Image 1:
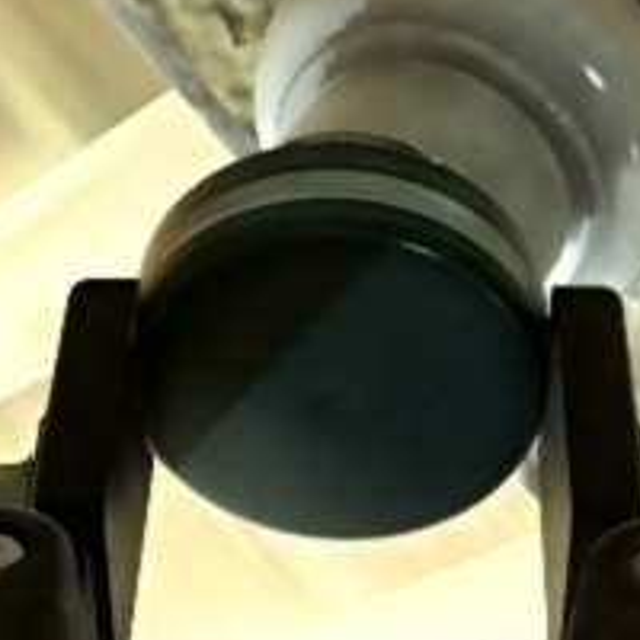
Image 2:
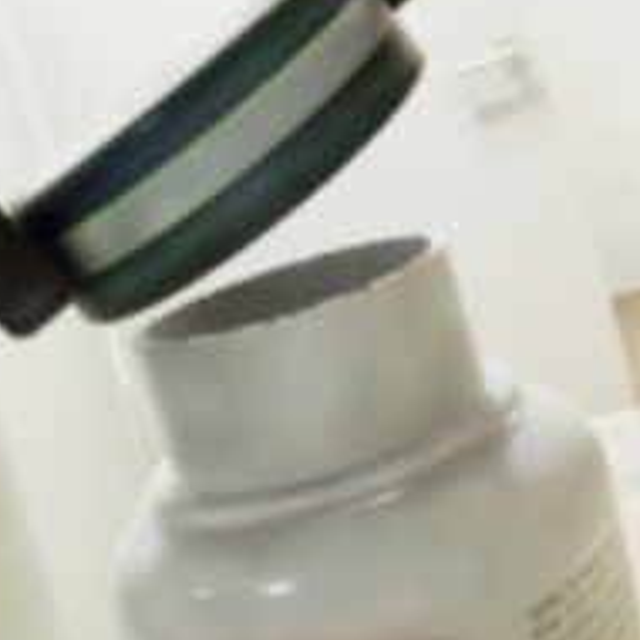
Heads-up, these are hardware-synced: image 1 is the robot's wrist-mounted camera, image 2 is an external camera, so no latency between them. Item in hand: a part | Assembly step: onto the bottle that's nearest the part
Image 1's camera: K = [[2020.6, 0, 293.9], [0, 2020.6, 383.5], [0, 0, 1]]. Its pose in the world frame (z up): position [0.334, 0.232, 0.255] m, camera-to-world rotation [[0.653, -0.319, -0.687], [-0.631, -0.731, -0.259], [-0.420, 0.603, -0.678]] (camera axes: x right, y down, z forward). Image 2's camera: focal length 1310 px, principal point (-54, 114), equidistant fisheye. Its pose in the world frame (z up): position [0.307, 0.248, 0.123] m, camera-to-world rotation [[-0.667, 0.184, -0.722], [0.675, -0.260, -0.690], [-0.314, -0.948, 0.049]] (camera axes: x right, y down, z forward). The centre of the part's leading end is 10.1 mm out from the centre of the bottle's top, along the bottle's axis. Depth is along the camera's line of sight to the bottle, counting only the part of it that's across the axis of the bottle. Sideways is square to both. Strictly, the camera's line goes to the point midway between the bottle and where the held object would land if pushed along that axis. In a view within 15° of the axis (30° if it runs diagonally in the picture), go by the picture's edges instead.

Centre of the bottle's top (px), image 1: (377, 263)
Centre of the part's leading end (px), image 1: (341, 308)
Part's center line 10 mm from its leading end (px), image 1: (335, 374)
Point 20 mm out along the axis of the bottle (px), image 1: (295, 381)
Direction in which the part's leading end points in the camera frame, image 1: [0.07, -0.65, 0.75]
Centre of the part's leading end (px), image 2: (256, 187)
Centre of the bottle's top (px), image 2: (286, 287)
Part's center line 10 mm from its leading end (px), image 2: (190, 104)
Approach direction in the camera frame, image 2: [0.31, 0.95, -0.05]
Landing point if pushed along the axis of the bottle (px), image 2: (288, 289)
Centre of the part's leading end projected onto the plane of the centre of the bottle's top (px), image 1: (381, 251)

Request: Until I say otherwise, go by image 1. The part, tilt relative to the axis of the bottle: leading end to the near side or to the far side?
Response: Far side

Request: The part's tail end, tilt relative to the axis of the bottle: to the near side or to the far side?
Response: Near side

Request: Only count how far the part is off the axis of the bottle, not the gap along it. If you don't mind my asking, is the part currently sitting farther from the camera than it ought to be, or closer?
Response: closer

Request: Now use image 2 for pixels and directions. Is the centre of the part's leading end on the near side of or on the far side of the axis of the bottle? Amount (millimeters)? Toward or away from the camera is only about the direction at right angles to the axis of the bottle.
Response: 1.8 mm to the near side

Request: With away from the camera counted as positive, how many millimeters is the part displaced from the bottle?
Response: -1.8 mm
